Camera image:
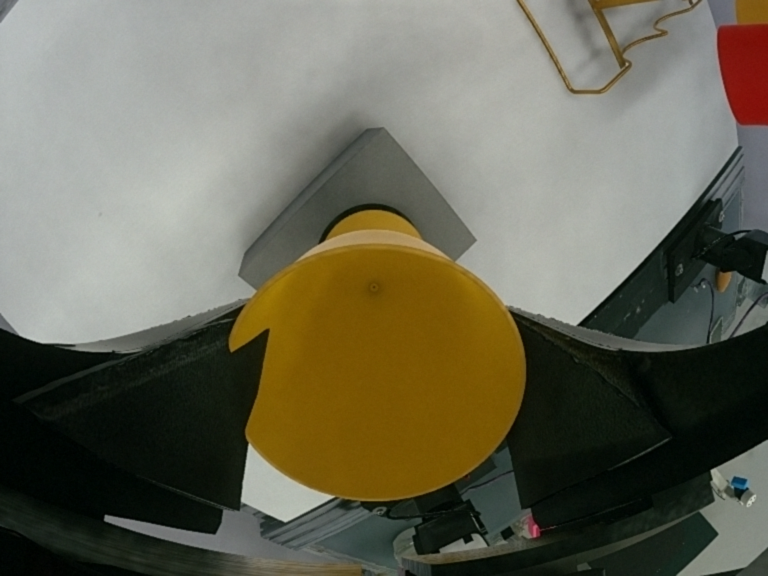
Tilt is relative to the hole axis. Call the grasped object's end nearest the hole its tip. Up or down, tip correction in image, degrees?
Up 8°
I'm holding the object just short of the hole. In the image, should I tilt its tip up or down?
Up
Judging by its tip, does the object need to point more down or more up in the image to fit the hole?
up
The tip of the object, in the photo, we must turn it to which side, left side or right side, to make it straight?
left
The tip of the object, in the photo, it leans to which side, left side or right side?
right
